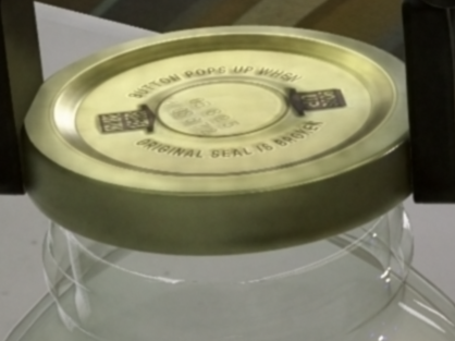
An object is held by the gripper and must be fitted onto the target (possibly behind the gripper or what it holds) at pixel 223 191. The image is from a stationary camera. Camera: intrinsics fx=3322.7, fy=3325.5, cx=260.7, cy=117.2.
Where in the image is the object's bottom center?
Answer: x=227, y=164

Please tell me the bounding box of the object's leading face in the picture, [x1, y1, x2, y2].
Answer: [25, 81, 430, 257]

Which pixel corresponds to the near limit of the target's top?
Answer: x=230, y=287

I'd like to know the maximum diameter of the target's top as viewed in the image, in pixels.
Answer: 349 px

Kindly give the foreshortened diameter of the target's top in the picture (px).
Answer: 181 px

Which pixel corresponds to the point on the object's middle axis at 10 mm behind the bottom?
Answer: x=223, y=108

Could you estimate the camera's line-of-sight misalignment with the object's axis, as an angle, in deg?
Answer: 65°

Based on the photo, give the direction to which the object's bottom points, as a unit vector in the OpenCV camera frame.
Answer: [0.06, 0.91, 0.42]

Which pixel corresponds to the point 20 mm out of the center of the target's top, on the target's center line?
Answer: x=216, y=84

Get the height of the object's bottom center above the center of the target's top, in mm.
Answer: 5.1 mm

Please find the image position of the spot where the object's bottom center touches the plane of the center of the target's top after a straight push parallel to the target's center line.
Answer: x=228, y=191

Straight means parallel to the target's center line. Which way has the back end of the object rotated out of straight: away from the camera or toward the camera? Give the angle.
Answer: Away from the camera, 5°

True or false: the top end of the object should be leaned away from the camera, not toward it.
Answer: False

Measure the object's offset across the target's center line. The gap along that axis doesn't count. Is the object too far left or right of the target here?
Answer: right

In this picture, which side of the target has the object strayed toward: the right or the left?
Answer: It has strayed toward the right.

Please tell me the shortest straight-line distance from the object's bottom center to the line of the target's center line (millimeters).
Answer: 0.9 mm
